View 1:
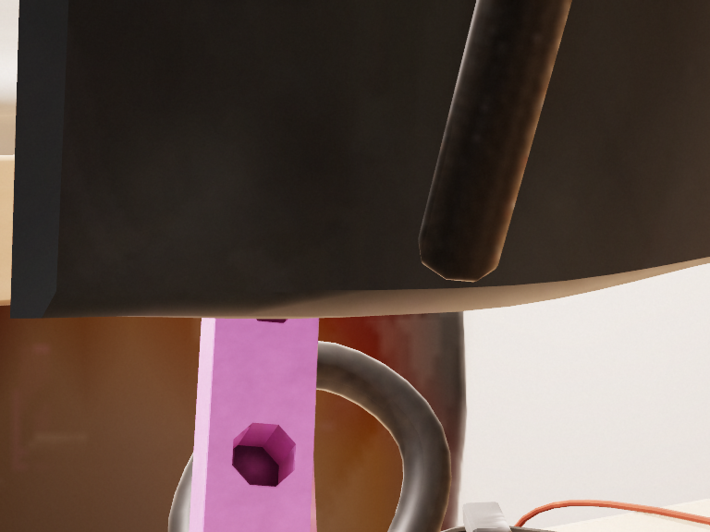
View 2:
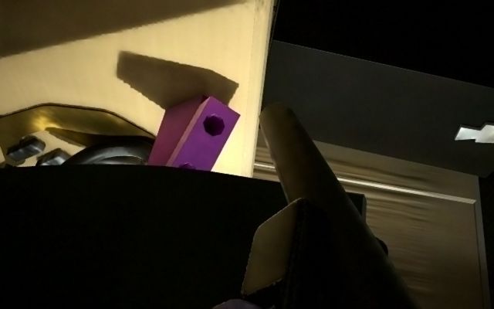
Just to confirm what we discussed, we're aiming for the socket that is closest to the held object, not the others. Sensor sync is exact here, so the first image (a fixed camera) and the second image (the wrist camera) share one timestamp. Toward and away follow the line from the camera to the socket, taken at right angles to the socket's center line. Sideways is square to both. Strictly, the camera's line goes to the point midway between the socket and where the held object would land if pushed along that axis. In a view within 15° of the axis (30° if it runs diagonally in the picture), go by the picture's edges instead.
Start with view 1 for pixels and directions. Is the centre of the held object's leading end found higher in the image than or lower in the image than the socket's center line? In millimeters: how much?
Lower, 0.4 mm

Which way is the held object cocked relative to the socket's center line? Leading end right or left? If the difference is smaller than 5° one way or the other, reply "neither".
neither

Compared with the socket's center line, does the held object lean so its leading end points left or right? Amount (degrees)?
0°

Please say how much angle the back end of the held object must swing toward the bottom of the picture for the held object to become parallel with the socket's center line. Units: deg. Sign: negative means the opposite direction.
33
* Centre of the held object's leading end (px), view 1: [455, 260]
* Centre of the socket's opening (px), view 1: [264, 454]
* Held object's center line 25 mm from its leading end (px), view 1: [485, 146]
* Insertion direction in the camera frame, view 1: [-0.20, 0.30, 0.93]
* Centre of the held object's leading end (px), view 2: [275, 118]
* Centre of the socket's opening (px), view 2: [187, 174]
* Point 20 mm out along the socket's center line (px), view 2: [194, 171]
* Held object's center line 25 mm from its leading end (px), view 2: [285, 137]
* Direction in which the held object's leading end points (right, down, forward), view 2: [-0.08, -0.34, 0.94]
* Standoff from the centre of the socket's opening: 167.4 mm
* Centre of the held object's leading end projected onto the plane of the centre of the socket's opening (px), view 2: [177, 168]
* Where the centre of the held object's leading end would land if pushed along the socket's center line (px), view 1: [295, 457]
